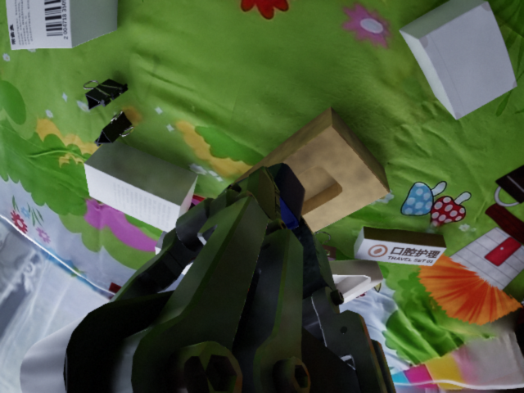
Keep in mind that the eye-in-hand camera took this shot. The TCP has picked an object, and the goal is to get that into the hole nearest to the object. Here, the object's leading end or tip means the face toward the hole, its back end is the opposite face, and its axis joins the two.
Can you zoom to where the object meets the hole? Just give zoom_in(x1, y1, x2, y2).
zoom_in(160, 0, 430, 270)
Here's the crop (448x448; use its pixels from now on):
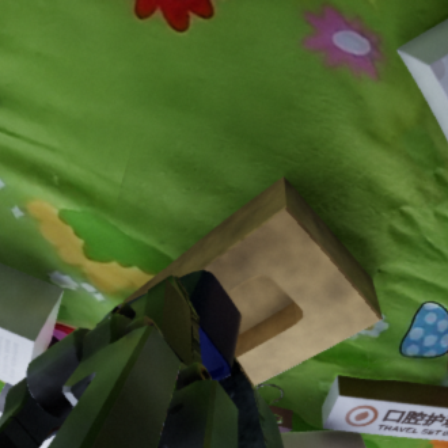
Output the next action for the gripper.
Swing the object's back end 7° right and 3° farther from the camera, pivoting on its leading end. Roll it 10° counterclockwise, as seen from its back end. Shift the object 22.6 mm right and 12.9 mm farther from the camera. Then push it straight in.
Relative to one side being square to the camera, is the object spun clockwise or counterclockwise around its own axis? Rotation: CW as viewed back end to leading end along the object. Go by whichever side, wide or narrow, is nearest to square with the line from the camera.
clockwise
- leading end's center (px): (170, 316)
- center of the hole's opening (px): (234, 326)
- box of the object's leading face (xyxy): [101, 262, 248, 359]
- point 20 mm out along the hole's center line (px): (229, 366)
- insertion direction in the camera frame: [0.19, -0.68, 0.71]
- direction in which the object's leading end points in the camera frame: [0.29, -0.62, 0.73]
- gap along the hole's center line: 14.9 mm
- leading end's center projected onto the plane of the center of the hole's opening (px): (178, 288)
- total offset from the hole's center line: 26.0 mm
